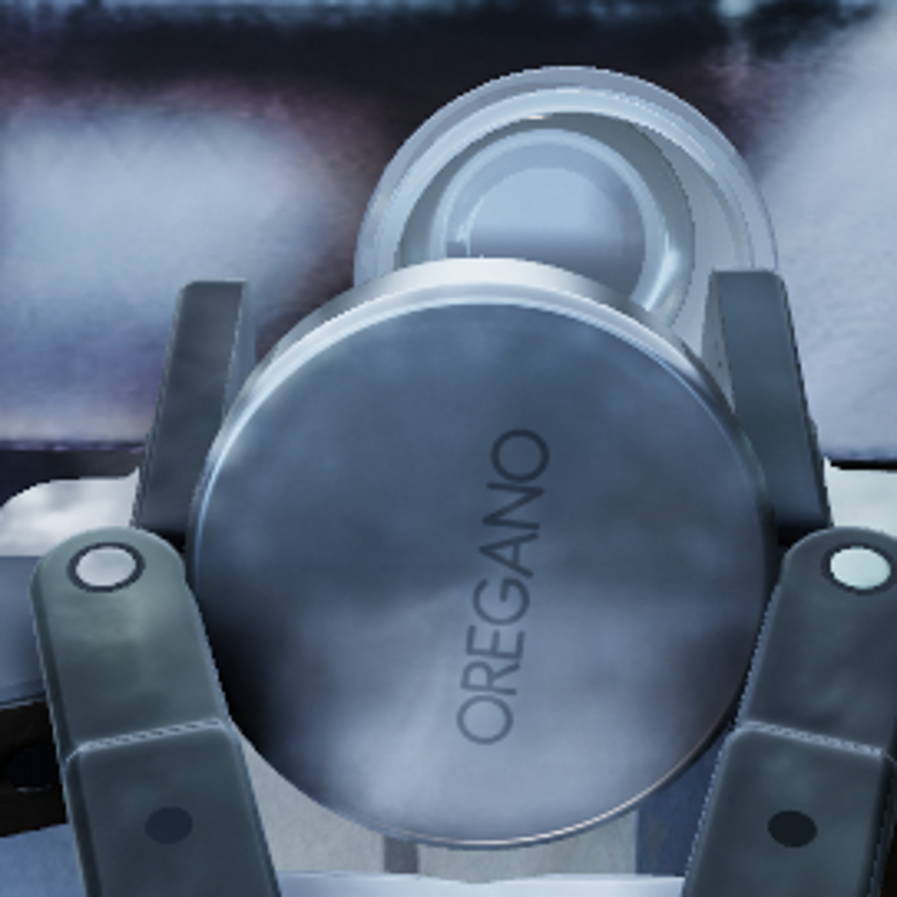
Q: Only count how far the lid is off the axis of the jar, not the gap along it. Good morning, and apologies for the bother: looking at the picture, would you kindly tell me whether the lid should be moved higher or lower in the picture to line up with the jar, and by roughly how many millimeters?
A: Higher, by 16.3 mm

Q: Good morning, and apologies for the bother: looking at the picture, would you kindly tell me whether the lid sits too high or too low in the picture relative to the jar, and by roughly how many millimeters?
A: Too low, by 16.3 mm

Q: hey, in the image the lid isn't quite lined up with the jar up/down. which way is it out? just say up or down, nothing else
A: down

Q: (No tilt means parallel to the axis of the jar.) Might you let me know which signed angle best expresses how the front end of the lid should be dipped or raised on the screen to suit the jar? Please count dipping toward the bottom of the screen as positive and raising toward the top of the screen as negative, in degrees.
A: +5°

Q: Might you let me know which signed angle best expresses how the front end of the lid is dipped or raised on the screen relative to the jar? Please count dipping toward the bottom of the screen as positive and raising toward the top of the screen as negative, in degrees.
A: -5°

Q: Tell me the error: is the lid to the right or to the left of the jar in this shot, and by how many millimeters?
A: To the left, 8.4 millimeters

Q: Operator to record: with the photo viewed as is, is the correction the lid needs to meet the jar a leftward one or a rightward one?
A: Rightward
